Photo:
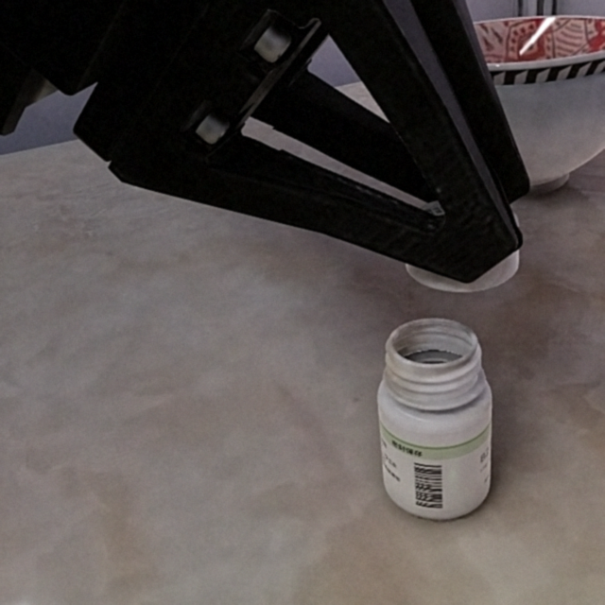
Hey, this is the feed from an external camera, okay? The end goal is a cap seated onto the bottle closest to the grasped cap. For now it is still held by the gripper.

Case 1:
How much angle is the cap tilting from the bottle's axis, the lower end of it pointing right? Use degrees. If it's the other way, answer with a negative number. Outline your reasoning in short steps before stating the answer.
Lower end at (461,262)
10 mm back along its center line: (461,225)
If it were straight, that would be at (460,224)
The difference has a component of 0.4 px right
At about 4.43 px/mm, that's 0.4 / 4.43 = 0.1 mm
Its tail end leans asin(0.1 / 10) = 1° that way, so its lower end points left
=> -1

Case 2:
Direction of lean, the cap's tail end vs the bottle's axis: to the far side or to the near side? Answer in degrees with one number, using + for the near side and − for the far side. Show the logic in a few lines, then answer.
Lower end at (461,262)
10 mm back along its center line: (461,225)
If it were straight, that would be at (460,224)
The difference has a component of 1.2 px to the near side
At about 1.76 px/mm, that's 1.2 / 1.76 = 0.7 mm
Its tail end leans asin(0.7 / 10) = 4° that way, so its lower end points to the far side
=> 4

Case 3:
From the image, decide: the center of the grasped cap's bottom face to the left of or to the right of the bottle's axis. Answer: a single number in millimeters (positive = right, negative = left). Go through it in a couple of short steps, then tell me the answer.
Lower end at (461,262), bottle at (431,340)
Gap along the axis ≈ 18.6 mm
Pushed straight on, it lands at (461,328)
Its miss has a component of 29.7 px right
Scale that way ≈ 4.09 px/mm
Offset = 29.7 / 4.09 = 7.3 mm
=> 7.3

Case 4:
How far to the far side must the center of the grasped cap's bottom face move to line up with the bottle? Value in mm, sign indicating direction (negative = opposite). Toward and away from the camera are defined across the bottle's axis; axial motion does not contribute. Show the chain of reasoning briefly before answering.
Lower end at (461,262), bottle at (431,340)
Gap along the axis ≈ 18.6 mm
Pushed straight on, it lands at (461,328)
Its miss has a component of 12.0 px to the far side
Scale that way ≈ 2.17 px/mm
Offset = 12.0 / 2.17 = 5.5 mm
=> -5.5
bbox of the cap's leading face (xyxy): [406, 236, 518, 292]
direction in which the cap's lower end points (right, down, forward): [0.12, 0.83, 0.54]
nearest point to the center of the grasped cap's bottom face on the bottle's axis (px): (429,274)
